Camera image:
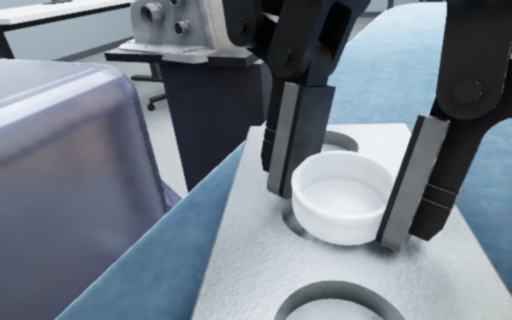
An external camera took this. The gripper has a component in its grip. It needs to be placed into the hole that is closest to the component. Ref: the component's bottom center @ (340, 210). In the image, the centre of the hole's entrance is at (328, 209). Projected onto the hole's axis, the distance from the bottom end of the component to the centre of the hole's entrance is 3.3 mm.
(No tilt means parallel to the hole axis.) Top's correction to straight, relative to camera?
5° away from the camera.

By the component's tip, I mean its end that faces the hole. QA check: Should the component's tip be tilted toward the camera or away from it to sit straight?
The tip should be tilted 5° toward the camera.

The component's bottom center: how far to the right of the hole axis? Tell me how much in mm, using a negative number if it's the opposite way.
4.1

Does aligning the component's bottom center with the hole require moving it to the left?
yes

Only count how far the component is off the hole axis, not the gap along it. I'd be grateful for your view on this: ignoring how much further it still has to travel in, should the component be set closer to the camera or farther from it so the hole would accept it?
farther

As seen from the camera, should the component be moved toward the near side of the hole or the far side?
far

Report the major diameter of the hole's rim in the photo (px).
98

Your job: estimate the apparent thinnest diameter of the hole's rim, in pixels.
62

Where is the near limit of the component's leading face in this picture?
(339, 247)

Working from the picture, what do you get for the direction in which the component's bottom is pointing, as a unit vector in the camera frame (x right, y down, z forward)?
[0.07, 0.80, 0.59]

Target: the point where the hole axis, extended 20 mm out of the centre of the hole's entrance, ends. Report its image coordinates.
(330, 161)

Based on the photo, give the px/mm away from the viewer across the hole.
1.8

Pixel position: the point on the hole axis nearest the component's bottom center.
(328, 202)

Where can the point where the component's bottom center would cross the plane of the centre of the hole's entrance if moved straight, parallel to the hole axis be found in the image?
(340, 218)
